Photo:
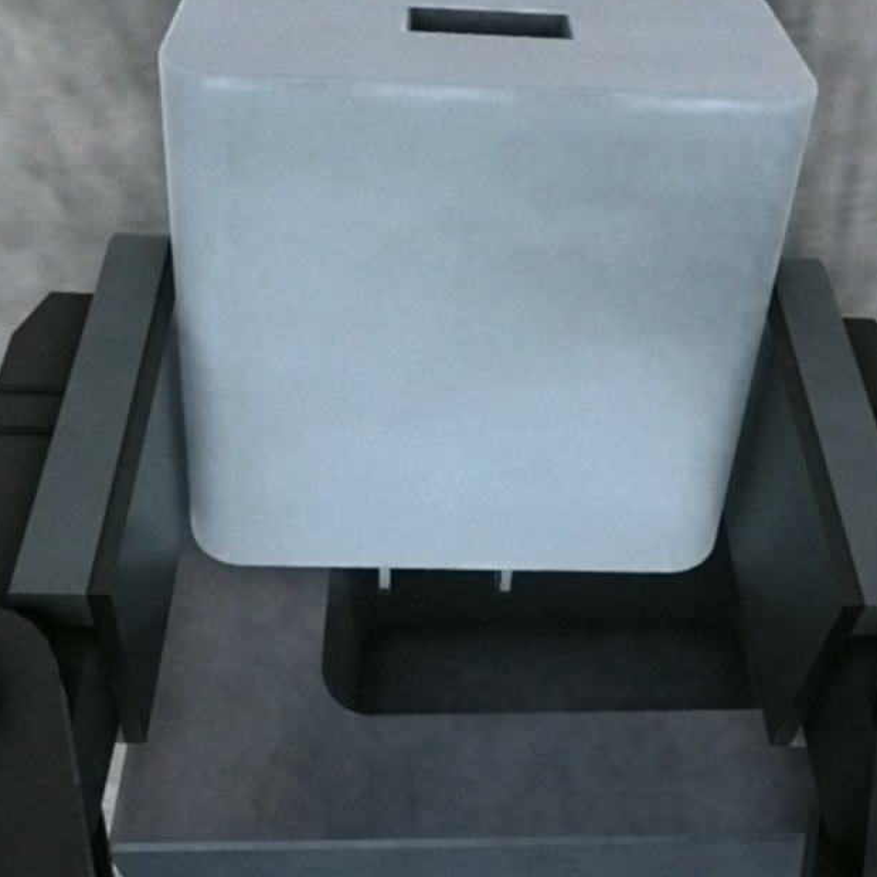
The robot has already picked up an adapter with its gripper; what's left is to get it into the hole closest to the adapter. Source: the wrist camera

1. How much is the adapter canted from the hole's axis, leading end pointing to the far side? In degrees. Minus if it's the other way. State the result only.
-14

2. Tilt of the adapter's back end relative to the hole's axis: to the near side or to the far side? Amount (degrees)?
far side, 14°

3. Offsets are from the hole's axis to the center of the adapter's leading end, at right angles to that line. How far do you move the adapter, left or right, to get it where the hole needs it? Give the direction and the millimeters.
12.7 mm right

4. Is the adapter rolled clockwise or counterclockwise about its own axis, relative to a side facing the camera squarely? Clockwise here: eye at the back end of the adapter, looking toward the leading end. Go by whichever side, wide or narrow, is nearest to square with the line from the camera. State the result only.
counterclockwise

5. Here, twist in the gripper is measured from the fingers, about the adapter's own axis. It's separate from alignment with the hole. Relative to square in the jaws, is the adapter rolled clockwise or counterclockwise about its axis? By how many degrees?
0°

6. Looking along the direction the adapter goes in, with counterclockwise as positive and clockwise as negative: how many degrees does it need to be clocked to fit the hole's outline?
-2°

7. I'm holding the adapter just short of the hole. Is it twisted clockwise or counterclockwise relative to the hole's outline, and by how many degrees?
Counterclockwise, 2 degrees.
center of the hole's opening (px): (560, 586)
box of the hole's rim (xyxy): [316, 474, 817, 715]
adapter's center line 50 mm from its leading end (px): (473, 181)
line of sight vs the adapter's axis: 42°
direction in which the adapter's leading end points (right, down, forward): [-0.07, 0.85, 0.52]
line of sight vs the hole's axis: 29°
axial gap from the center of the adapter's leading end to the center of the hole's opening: 2.9 mm
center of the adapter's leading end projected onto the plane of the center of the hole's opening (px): (443, 600)
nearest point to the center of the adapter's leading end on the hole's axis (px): (561, 572)
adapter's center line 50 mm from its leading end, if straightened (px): (420, 268)
